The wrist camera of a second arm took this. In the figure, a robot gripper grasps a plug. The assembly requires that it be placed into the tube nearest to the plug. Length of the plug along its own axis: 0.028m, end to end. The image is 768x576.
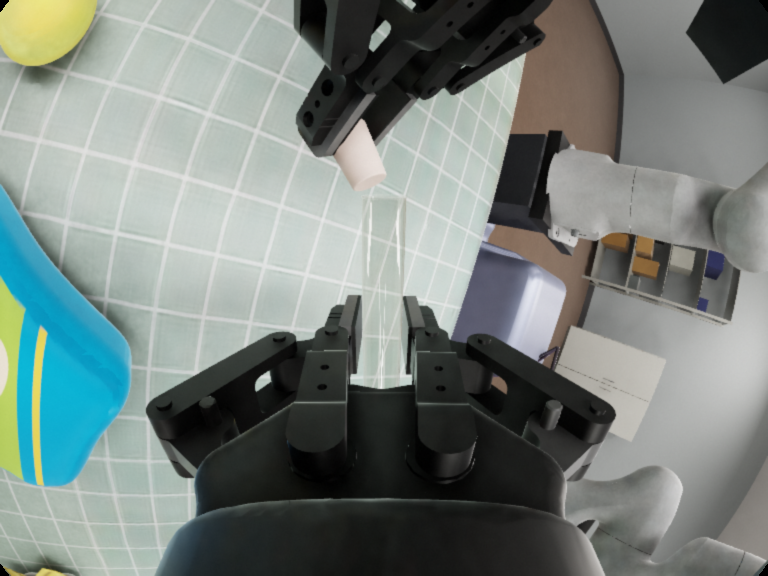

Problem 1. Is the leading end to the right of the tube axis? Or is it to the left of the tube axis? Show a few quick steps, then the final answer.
Leading end at (370, 182), tube at (384, 195)
Gap along the axis ≈ 5.5 mm
Pushed straight in, it lands at (370, 195)
Its miss has a component of 13.9 px to the left
Scale that way ≈ 2.36 px/mm
Offset = 13.9 / 2.36 = 5.9 mm
Answer: Left
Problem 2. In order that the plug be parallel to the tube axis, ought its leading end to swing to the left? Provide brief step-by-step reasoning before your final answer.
Leading end at (370, 182)
20 mm back along its center line: (351, 144)
If it were straight, that would be at (370, 135)
The difference has a component of 20.4 px to the left
At about 2.37 px/mm, that's 20.4 / 2.37 = 8.6 mm
Its back end leans asin(8.6 / 20) = 25° that way, so its leading end points to the right
Answer: Yes
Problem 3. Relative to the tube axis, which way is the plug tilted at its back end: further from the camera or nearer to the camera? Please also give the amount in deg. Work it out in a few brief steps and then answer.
If it were straight, the plug would be seen about 89° from end-on
It's seen about 107° from end-on
Its back end leans 107 - 89 = 18° further from the camera, so its leading end points nearer to the camera
Answer: 18° further
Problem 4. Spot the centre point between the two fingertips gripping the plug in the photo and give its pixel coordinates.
(341, 129)
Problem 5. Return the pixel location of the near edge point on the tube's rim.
(384, 196)
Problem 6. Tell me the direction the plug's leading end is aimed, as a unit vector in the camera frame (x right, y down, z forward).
[0.42, 0.91, 0.02]
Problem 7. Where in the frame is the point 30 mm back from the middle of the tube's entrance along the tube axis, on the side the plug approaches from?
(385, 126)
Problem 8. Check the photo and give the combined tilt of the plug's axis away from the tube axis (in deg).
31
